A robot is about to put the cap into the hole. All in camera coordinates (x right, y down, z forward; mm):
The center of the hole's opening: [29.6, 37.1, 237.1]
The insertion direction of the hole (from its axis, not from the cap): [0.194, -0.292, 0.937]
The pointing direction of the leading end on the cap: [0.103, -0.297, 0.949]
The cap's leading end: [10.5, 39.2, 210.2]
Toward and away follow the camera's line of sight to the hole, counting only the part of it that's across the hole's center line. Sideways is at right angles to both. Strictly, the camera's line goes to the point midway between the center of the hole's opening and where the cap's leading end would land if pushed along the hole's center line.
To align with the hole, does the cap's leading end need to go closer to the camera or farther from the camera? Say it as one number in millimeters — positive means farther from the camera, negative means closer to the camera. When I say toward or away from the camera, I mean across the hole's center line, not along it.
3

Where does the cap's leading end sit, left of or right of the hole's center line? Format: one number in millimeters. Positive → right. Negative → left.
-15

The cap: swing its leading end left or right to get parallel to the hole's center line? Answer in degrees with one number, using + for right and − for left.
5.2
